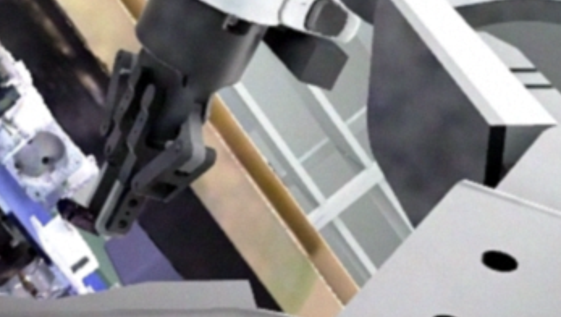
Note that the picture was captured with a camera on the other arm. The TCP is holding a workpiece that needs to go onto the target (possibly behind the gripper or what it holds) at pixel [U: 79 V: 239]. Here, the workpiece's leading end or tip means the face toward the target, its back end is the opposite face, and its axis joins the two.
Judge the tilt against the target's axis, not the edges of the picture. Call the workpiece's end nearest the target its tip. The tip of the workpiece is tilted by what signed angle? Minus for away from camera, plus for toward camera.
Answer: -14°
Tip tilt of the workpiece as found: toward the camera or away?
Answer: As found, the tip is tilted 14° away from the camera.
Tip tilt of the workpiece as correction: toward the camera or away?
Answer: As correction, the tip should be tilted 14° toward the camera.
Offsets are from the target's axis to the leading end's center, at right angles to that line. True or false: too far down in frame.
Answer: False
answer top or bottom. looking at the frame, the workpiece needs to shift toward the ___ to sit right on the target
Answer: bottom
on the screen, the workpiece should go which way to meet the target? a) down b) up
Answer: a
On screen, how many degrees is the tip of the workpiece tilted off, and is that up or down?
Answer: 13°, down
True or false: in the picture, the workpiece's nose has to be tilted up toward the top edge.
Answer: True
